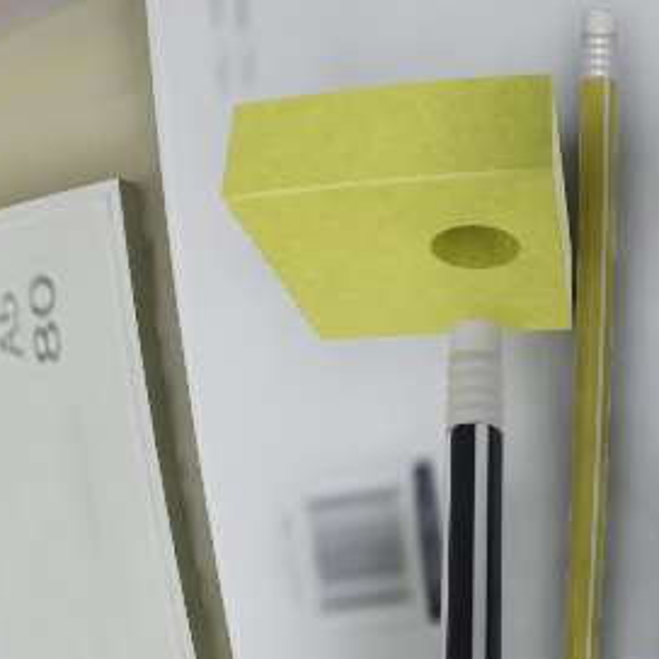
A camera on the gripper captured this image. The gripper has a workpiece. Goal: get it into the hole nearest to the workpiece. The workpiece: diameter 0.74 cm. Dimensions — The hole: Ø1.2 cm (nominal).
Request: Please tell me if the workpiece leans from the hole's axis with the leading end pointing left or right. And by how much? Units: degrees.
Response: 0°

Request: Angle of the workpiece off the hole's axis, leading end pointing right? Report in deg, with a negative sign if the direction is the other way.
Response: 0

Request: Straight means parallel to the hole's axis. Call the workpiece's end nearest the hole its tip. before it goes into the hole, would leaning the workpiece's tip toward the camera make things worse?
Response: no

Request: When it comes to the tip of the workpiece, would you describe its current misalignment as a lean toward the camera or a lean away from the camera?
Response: Away

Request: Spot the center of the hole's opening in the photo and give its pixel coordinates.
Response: (475, 248)

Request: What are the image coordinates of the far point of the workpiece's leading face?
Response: (476, 340)

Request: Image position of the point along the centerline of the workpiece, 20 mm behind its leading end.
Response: (474, 470)

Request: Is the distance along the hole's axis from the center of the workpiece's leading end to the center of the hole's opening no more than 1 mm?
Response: no

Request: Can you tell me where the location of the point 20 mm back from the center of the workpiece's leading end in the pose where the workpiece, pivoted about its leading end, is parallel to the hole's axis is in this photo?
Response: (473, 474)
